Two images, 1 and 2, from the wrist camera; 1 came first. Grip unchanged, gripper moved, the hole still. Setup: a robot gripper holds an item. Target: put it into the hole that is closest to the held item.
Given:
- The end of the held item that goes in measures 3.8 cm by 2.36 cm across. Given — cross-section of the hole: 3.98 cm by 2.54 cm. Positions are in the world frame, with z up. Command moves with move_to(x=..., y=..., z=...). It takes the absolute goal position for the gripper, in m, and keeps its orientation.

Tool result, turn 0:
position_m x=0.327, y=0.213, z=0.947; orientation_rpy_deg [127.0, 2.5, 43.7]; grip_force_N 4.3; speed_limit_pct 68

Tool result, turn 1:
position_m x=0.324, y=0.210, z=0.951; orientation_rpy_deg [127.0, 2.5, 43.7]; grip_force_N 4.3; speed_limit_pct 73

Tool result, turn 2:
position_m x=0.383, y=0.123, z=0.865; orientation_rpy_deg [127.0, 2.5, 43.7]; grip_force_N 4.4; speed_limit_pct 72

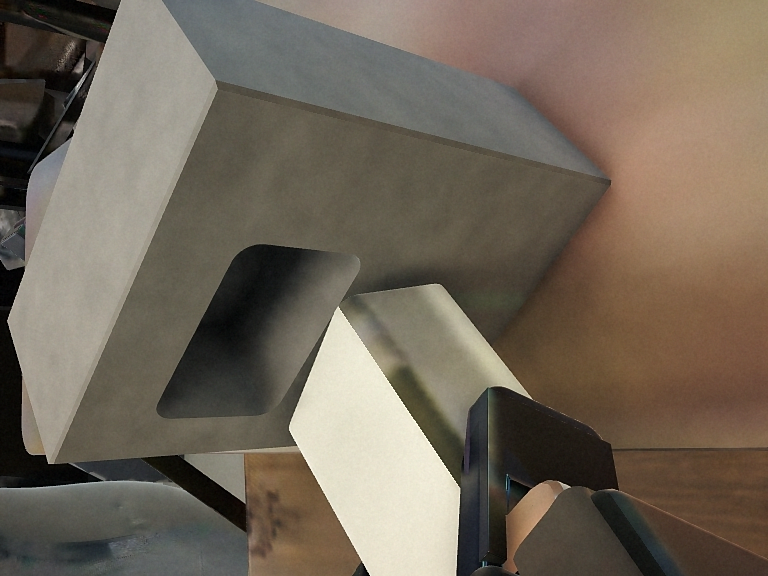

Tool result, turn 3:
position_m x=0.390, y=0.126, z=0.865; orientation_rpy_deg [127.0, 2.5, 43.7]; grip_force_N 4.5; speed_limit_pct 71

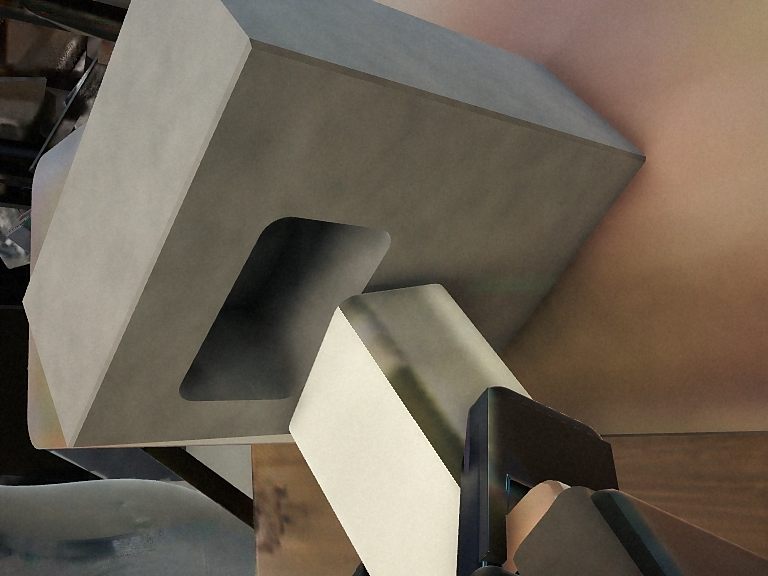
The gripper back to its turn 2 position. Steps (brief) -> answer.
Now at x=0.390, y=0.126, z=0.865
Move by x=-0.007, y=-0.003, z=0.000
x: 0.390 - 0.007 = 0.383
y: 0.126 - 0.003 = 0.123
z: 0.865 + 0.000 = 0.865
So: move_to(x=0.383, y=0.123, z=0.865)

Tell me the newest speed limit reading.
71%

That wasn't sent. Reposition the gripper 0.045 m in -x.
move_to(x=0.345, y=0.126, z=0.865)
